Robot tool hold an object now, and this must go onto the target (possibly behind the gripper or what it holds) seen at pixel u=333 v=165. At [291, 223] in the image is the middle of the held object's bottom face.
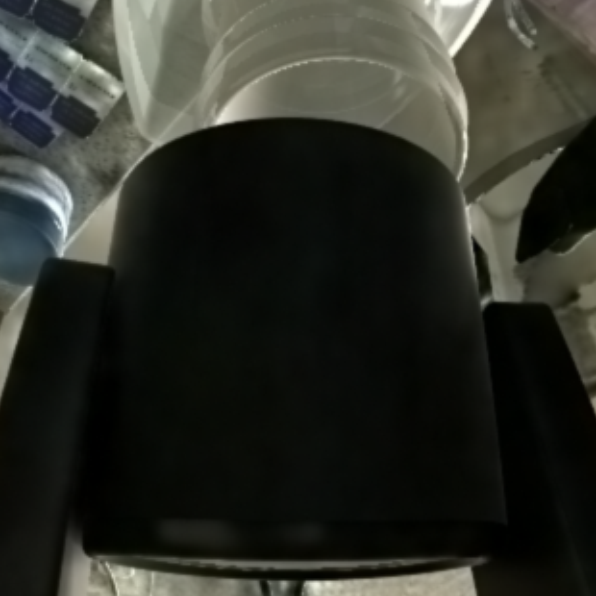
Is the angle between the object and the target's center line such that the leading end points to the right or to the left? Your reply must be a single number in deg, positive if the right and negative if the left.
2
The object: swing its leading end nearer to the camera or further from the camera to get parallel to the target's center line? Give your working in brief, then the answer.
Leading end at [291, 223]
30 mm back along its center line: [290, 471]
If it were straight, that would be at [298, 451]
The difference has a component of 26.6 px further from the camera
At about 4.13 px/mm, that's 26.6 / 4.13 = 6.4 mm
Its back end leans asin(6.4 / 30) = 12° that way, so its leading end points nearer to the camera
=> Further
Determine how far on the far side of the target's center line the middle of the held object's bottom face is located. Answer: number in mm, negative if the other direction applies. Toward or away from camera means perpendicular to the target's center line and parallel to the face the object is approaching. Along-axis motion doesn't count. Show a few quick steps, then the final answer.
Leading end at [291, 223], target at [333, 165]
Gap along the axis ≈ 7.3 mm
Pushed straight on, it lands at [290, 182]
Its miss has a component of 14.4 px further from the camera
Scale that way ≈ 5.81 px/mm
Offset = 14.4 / 5.81 = 2.5 mm
=> 2.5
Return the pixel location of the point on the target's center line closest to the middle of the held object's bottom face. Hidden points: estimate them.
[337, 206]
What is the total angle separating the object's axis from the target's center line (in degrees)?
13°
